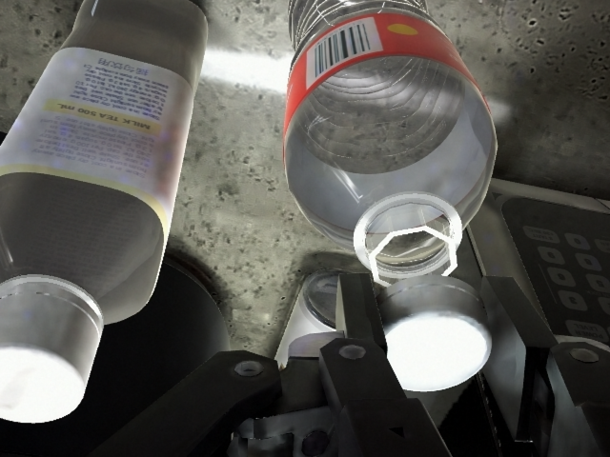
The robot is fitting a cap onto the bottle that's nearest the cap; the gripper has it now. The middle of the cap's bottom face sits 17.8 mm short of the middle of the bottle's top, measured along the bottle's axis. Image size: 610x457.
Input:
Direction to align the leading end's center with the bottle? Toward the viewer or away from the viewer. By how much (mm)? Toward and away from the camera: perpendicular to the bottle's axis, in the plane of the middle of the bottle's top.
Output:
toward, 2.1 mm

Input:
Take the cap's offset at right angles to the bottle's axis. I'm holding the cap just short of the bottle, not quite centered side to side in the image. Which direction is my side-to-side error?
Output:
Leftward.

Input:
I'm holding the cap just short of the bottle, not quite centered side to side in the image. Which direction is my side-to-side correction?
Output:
Rightward.
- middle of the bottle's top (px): (413, 261)
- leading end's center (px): (424, 318)
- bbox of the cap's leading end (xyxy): [364, 273, 484, 357]
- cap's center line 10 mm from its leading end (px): (430, 349)
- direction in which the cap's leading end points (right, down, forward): [-0.01, -0.61, 0.79]
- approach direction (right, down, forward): [-0.04, -0.62, 0.79]
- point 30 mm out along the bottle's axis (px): (435, 350)
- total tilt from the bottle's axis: 1°
